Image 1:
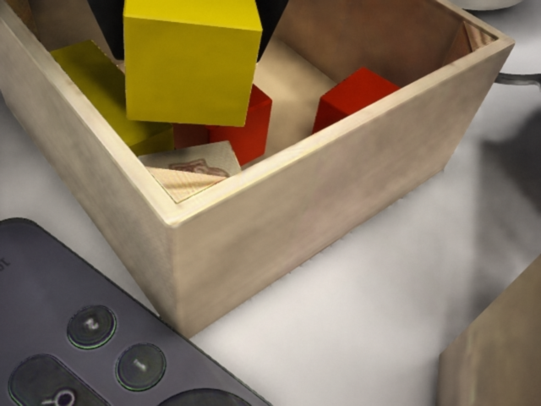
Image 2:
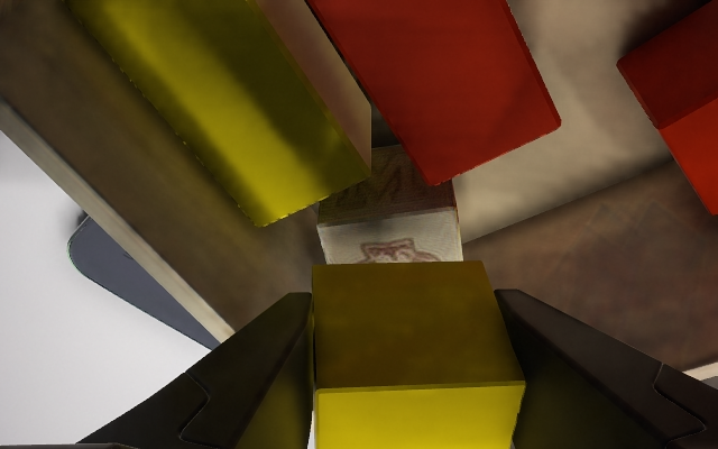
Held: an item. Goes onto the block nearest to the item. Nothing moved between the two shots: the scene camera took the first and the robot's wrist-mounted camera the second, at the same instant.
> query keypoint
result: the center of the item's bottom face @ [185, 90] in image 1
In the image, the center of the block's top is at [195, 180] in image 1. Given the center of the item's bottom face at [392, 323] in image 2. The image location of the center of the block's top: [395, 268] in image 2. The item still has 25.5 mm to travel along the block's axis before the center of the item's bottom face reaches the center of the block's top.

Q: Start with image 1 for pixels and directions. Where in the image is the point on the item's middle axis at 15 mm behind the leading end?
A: [189, 39]
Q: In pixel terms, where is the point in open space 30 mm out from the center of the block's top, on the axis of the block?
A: [194, 101]
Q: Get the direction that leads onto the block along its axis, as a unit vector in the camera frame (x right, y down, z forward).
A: [-0.11, 0.62, 0.78]
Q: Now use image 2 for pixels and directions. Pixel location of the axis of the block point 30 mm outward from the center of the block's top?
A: [400, 379]
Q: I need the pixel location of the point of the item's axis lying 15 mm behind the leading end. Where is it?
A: [403, 388]
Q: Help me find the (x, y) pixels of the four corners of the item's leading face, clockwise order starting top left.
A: [311, 262], [483, 258], [462, 375], [312, 381]
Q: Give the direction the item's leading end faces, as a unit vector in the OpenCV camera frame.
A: [-0.08, -0.58, 0.81]
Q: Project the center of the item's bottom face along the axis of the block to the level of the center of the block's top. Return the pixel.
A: [389, 233]
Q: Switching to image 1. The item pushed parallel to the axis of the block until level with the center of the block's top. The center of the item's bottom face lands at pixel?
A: [188, 156]
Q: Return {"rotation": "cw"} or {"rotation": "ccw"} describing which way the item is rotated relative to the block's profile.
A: {"rotation": "cw"}
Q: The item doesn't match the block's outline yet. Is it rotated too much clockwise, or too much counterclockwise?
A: It's rotated too much clockwise.
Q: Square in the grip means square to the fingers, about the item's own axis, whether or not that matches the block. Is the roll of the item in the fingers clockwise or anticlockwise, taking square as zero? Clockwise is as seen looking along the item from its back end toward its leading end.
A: clockwise
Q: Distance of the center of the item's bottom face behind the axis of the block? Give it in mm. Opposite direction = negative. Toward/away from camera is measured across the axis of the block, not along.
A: +10
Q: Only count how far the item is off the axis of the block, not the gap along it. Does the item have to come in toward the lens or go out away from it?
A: in
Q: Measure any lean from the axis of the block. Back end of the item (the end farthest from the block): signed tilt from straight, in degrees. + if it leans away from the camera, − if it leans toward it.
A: 4°
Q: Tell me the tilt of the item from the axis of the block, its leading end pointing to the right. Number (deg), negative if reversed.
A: -5
